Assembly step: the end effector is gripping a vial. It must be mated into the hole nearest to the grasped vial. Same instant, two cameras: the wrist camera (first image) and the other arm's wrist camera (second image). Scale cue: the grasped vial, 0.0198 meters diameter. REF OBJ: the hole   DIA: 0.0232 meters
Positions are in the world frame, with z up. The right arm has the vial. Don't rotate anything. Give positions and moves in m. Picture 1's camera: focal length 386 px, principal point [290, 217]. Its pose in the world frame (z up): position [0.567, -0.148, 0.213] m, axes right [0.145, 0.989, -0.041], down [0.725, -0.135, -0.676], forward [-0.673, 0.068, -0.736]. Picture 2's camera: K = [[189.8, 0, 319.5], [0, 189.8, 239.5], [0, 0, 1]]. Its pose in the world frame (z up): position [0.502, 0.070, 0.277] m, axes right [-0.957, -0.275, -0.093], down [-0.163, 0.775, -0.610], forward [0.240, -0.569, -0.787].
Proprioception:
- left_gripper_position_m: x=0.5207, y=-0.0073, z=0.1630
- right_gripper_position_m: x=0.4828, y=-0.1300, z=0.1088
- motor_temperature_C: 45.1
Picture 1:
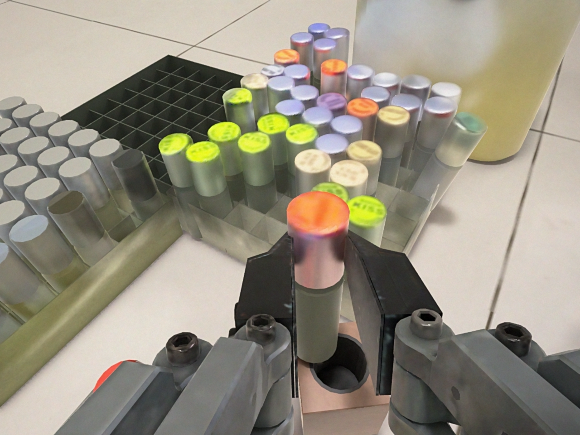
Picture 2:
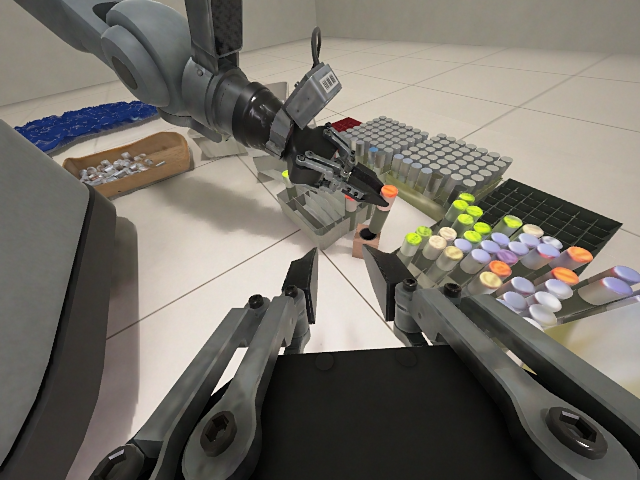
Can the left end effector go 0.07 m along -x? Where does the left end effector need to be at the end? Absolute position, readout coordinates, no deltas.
x=0.4507, y=-0.0073, z=0.1630
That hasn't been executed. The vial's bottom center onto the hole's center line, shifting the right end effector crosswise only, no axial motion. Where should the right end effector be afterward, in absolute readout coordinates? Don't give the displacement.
x=0.4913, y=-0.1204, z=0.1088
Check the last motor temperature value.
45.1 C
